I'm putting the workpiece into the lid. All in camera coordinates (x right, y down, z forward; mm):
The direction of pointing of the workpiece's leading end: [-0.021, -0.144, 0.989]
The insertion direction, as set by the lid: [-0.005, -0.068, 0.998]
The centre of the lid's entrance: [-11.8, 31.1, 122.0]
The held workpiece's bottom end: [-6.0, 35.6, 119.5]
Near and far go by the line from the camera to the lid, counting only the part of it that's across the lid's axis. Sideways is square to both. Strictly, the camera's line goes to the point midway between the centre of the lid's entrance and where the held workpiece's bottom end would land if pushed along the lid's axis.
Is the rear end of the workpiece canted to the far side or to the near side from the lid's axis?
far side
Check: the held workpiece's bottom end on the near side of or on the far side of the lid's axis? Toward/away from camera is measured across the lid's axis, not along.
far side
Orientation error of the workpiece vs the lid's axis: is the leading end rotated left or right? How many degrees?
left, 2°
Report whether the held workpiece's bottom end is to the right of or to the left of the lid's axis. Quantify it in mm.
right, 6.5 mm
